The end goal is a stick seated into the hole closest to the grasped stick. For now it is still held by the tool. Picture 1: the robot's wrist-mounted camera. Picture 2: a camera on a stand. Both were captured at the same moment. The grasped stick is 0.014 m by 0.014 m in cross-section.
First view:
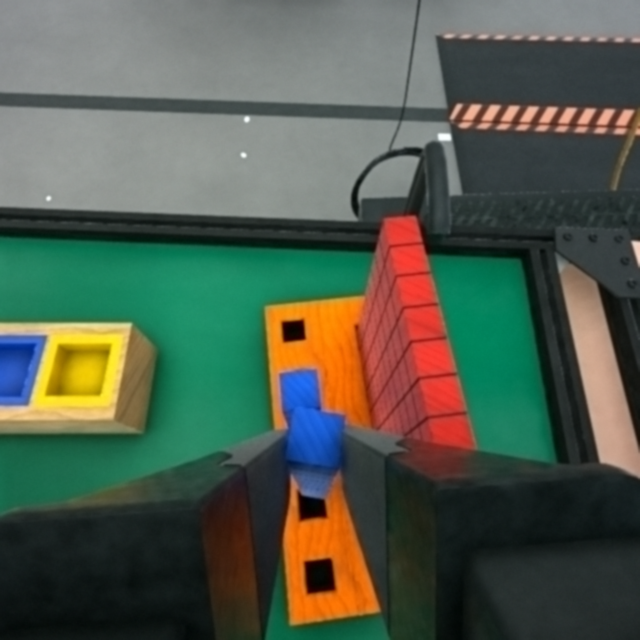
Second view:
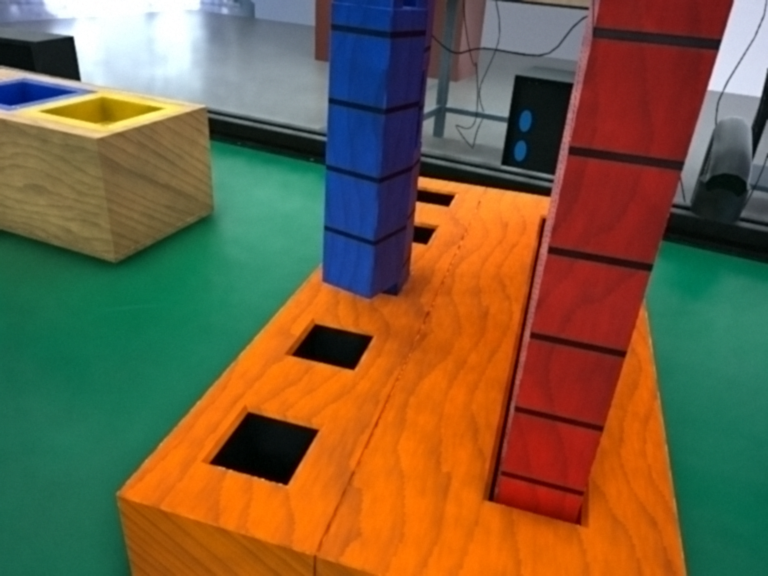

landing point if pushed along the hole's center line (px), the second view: [359, 325]
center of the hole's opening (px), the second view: [333, 342]
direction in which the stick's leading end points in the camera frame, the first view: [-0.01, 0.44, 0.90]
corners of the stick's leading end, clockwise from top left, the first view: [305, 468], [330, 472], [326, 499], [301, 495]
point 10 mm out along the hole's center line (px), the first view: [312, 503]
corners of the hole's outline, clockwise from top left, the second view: [314, 318], [376, 332], [355, 369], [287, 353]
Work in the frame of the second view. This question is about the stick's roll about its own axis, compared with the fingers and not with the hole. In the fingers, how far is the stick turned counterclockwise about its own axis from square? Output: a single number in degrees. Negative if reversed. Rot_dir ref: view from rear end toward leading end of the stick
-13
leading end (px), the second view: [362, 281]
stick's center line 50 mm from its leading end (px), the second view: [376, 61]
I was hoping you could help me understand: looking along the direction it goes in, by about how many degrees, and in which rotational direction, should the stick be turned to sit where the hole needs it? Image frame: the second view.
16° counterclockwise
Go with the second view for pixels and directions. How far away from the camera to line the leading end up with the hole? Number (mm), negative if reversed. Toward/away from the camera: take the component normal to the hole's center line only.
-8
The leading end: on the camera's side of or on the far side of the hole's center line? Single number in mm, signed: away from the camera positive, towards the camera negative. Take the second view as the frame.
8
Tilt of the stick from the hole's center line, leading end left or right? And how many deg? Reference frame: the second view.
left, 1°
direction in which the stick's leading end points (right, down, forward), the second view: [-0.08, 0.89, 0.45]
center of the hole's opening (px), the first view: [312, 503]
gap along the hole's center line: 12 mm
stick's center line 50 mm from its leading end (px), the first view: [315, 474]
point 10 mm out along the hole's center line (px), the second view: [334, 306]
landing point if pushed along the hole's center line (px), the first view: [315, 484]
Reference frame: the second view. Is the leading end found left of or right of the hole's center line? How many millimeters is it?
right, 6 mm
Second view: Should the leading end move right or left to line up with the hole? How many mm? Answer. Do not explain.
left, 6 mm
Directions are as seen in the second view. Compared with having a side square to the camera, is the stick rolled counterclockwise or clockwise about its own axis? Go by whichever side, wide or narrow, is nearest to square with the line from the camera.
clockwise
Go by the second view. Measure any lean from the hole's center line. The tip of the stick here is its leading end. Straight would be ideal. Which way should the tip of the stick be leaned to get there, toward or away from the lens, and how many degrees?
Away from the lens, 2°
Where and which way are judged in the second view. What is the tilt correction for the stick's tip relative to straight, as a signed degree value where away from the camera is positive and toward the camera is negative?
+2°
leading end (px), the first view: [315, 483]
